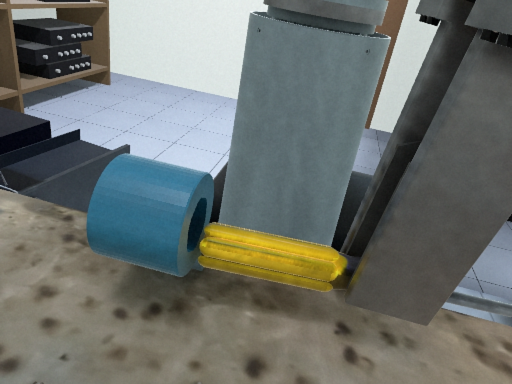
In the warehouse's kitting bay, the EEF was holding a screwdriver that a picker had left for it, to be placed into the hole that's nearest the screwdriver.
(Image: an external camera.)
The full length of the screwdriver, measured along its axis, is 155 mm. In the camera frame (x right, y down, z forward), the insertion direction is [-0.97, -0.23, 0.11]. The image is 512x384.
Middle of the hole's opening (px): (197, 224)
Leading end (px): (202, 242)
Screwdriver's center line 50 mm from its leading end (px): (335, 270)
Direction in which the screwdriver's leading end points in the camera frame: [-0.98, -0.21, 0.00]
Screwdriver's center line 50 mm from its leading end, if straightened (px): (336, 277)
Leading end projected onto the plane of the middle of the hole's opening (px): (198, 241)
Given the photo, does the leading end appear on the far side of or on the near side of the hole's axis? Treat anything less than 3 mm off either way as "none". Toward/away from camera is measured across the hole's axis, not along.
Far side
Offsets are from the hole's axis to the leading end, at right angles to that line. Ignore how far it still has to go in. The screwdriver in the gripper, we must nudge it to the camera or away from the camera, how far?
To the camera, 8.6 mm.
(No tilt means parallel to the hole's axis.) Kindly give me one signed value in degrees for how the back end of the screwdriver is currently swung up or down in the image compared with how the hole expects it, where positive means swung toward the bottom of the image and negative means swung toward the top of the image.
-2°
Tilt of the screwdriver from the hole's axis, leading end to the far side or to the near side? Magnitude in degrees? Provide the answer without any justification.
Near side, 6°
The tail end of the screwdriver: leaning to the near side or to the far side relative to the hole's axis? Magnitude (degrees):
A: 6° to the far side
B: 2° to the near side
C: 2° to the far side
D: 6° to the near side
A
